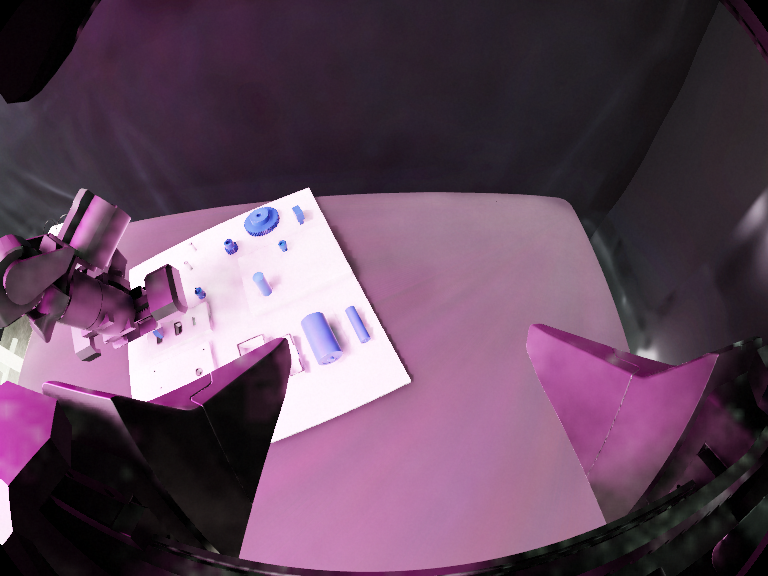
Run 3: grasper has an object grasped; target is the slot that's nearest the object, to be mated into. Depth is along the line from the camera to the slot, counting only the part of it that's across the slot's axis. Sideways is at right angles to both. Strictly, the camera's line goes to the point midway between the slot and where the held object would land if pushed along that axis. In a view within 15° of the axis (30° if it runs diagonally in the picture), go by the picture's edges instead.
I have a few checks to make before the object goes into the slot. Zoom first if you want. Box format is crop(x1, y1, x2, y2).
crop(110, 290, 210, 390)
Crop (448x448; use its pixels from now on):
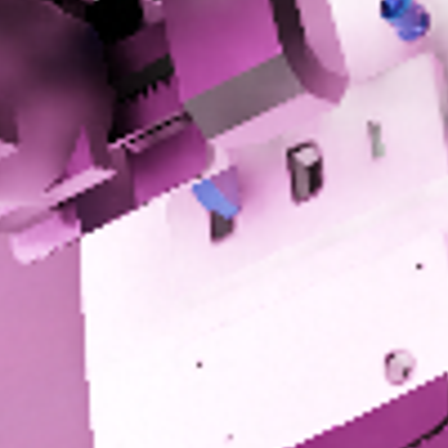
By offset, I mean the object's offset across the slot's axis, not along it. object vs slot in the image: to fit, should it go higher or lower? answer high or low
low
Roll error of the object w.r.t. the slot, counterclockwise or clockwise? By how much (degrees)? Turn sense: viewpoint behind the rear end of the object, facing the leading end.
Can't tell exactly from this view: probably between 12 deg clockwise and 17 deg counterclockwise. I'd look again from closer, or from another side.
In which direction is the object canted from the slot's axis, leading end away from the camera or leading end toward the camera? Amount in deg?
Hard to tell from this view: probably between 24 deg toward and 4 deg away. I'd look again from closer, or from another side.
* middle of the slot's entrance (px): (221, 211)
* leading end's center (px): (232, 193)
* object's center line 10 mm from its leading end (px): (215, 179)
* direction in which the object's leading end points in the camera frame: [0.04, 0.54, 0.84]
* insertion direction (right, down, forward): [0.03, 0.52, 0.85]
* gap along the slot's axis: 1 mm
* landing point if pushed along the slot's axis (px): (234, 194)
